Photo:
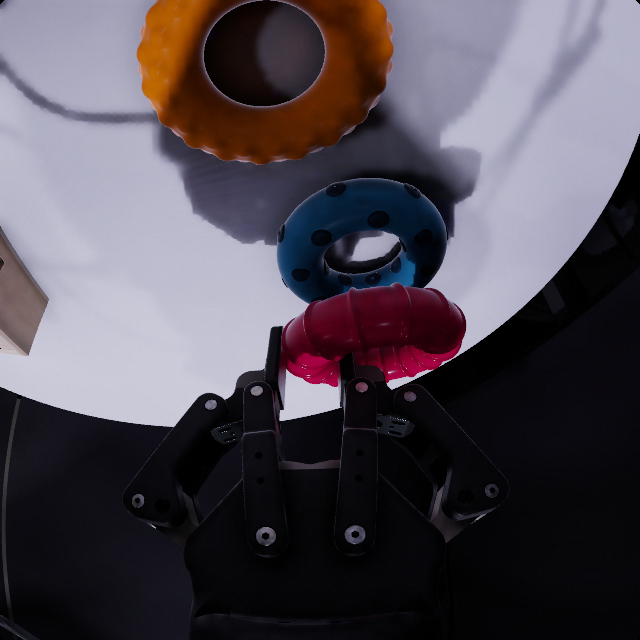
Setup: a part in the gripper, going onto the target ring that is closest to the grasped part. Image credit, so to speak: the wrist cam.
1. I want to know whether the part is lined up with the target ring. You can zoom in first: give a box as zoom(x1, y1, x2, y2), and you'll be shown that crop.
zoom(240, 180, 500, 440)
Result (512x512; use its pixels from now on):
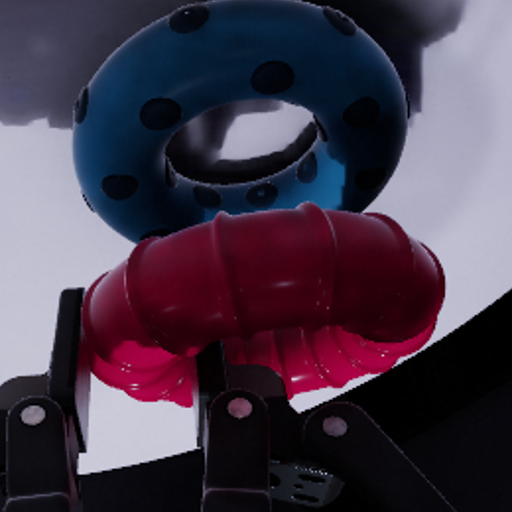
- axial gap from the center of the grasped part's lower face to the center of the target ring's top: 19.6 mm
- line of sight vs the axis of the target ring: 50 deg
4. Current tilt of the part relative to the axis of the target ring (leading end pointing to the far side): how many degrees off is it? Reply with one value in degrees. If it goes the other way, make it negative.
-8
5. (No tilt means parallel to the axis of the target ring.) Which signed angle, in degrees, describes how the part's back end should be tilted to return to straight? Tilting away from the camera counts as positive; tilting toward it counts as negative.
-8°
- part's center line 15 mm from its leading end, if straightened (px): [265, 325]
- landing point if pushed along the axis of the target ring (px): [244, 218]
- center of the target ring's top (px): [252, 184]
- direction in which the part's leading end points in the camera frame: [-0.08, -0.91, 0.41]
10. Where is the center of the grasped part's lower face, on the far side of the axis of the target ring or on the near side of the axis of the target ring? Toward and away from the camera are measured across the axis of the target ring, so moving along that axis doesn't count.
far side
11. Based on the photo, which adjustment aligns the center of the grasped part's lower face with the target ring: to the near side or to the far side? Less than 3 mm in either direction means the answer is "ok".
near side
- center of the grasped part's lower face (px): [256, 276]
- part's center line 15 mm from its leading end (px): [264, 329]
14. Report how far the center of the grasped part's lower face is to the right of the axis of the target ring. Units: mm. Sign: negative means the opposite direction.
-4.1
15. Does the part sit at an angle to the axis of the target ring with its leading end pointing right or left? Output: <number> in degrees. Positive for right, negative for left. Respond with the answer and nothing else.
+2
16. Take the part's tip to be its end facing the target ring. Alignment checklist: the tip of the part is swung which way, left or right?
right
